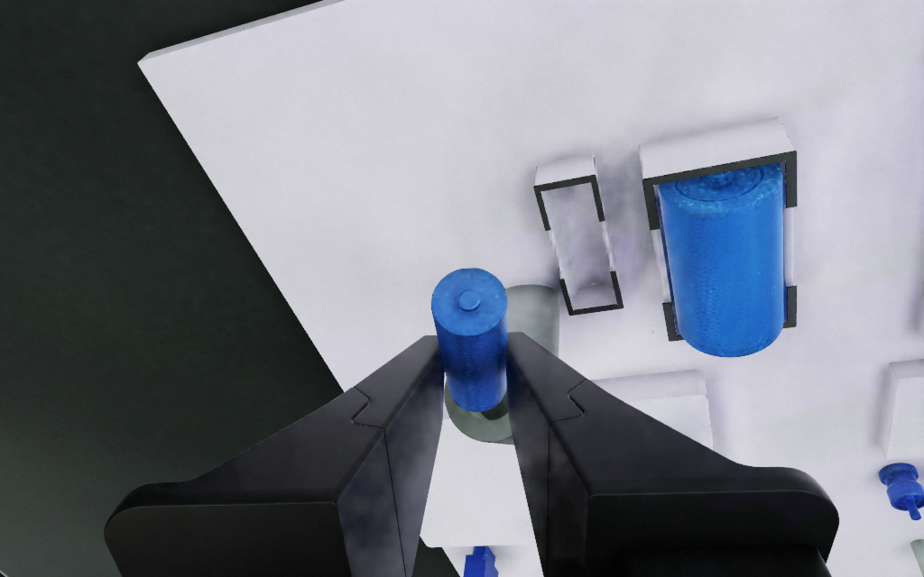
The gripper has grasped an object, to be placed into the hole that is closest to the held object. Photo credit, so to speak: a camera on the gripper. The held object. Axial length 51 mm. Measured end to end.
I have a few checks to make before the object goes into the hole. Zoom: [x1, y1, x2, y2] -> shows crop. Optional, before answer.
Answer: [320, 290, 570, 540]
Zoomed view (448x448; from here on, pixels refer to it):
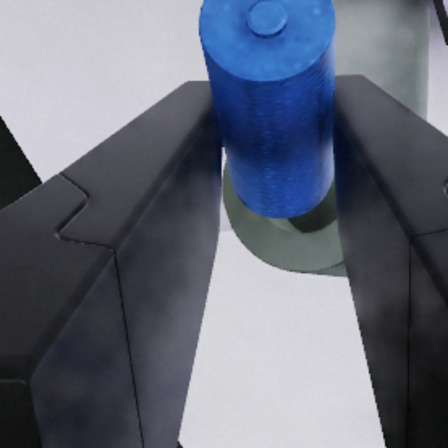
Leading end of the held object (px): (281, 170)
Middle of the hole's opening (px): (303, 182)
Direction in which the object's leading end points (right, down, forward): [0.06, 0.45, 0.89]
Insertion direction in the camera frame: [0.32, 0.24, 0.92]
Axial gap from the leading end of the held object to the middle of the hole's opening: 19 mm
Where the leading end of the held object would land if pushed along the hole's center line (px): (318, 183)
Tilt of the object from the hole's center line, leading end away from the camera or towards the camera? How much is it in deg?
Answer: Away, 10 deg
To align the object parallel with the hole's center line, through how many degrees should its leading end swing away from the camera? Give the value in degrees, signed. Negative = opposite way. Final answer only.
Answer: -10
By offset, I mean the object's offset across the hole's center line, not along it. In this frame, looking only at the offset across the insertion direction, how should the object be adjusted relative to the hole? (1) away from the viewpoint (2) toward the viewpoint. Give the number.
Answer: 1
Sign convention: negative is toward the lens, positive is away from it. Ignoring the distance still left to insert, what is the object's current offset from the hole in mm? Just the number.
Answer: -2
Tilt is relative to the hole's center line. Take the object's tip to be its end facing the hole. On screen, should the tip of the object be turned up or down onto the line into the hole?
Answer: up
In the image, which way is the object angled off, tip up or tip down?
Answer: Tip down
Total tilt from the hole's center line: 19 deg
